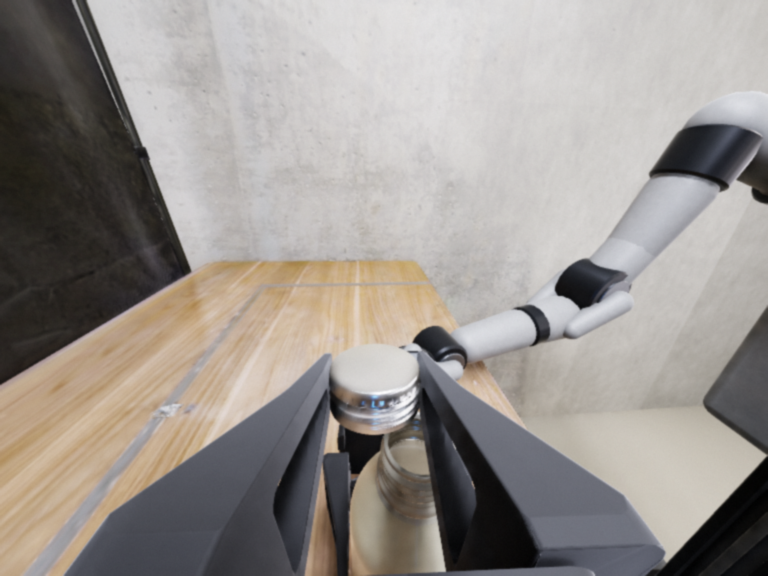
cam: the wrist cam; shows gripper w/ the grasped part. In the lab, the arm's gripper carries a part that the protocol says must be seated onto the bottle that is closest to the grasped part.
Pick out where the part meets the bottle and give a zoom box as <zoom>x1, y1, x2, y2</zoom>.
<zoom>270, 270, 510, 510</zoom>
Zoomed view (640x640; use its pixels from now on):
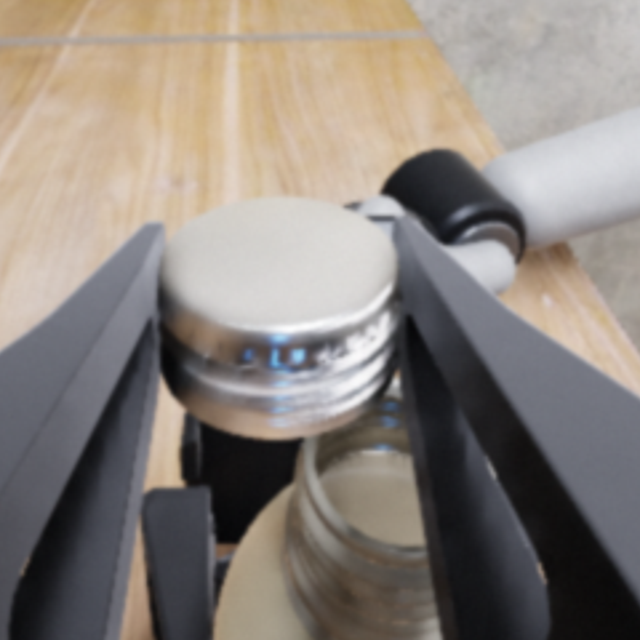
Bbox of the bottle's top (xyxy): [302, 375, 496, 558]
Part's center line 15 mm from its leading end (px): (279, 261)
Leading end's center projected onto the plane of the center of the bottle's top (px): (278, 437)
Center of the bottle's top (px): (397, 455)
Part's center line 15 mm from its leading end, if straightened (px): (280, 270)
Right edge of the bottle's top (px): (496, 466)

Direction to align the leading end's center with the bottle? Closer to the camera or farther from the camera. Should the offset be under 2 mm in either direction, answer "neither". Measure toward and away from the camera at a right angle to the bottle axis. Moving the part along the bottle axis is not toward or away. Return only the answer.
neither
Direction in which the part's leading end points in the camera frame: [-0.01, 0.96, 0.27]
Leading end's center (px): (279, 342)

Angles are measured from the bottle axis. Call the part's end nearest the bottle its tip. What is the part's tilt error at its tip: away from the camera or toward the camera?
The tip is off by 8° toward the camera.

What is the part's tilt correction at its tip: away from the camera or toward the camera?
The tip needs 8° away from the camera.
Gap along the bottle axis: 22.4 mm
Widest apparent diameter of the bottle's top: 204 px
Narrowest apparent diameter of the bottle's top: 175 px

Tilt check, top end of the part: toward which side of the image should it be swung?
Right

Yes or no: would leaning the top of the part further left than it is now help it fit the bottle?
no
